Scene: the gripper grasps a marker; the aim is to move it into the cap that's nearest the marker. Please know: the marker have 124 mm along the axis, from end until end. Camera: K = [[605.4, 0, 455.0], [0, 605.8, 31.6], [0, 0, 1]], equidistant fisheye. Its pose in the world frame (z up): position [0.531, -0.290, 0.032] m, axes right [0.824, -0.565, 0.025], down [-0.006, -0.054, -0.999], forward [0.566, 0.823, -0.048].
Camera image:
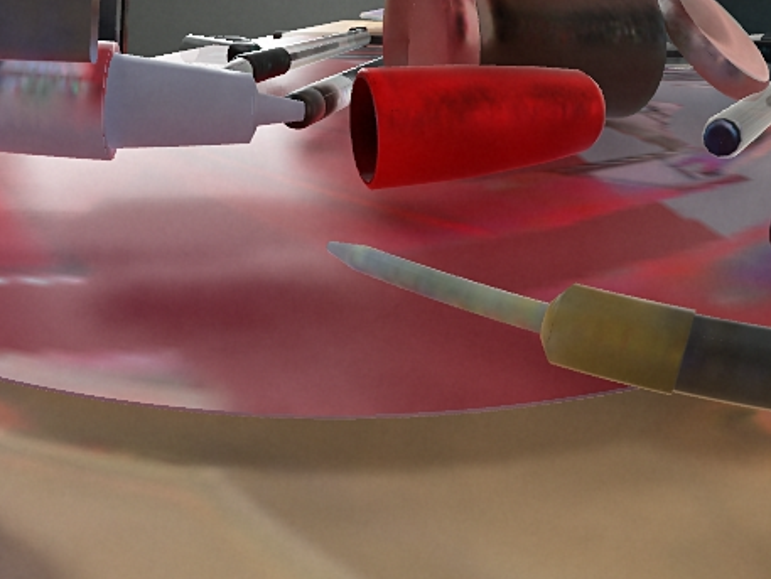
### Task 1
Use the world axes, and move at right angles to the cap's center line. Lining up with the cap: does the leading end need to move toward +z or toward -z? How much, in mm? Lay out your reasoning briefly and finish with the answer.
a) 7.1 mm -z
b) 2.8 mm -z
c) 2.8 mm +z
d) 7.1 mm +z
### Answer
Move toward the bottom of the picture ≈ 2.8 mm, along [-0.02, -0.20, -0.98]
Move further from the camera ≈ 0.1 mm, along [0.18, 0.96, -0.20]
z: 2.8 × -0.98 + 0.1 × -0.2 = -2.8 mm
So: b

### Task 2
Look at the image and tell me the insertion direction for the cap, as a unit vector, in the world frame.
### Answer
[0.98, -0.19, 0.02]

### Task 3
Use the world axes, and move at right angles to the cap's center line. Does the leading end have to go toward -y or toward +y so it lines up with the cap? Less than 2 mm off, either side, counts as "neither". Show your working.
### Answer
Move toward the bottom of the picture ≈ 2.8 mm, along [-0.02, -0.20, -0.98]
Move further from the camera ≈ 0.1 mm, along [0.18, 0.96, -0.20]
y: 2.8 × -0.2 + 0.1 × 0.96 = -0.5 mm
So: neither

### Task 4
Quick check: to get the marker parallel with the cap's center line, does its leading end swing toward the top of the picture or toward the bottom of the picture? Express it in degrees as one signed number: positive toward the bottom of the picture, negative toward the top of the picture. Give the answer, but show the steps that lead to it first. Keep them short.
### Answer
Leading end at (303, 111)
30 mm back along its center line: (71, 97)
If it were straight, that would be at (70, 118)
The difference has a component of 20.4 px toward the top of the picture
At about 8.17 px/mm, that's 20.4 / 8.17 = 2.5 mm
Its tail end leans asin(2.5 / 30) = 5° that way, so its leading end points toward the bottom of the picture
So: -5

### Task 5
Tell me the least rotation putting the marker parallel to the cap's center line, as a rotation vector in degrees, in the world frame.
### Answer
[-1, -4, 2]
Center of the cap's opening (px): (362, 129)
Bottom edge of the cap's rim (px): (366, 181)
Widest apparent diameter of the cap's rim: 104 px
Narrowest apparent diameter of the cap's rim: 26 px
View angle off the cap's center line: 75°
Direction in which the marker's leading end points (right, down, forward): [0.92, 0.07, 0.38]
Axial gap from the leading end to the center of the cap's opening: 7.8 mm
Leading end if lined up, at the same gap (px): (304, 132)
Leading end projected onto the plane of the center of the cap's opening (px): (361, 108)
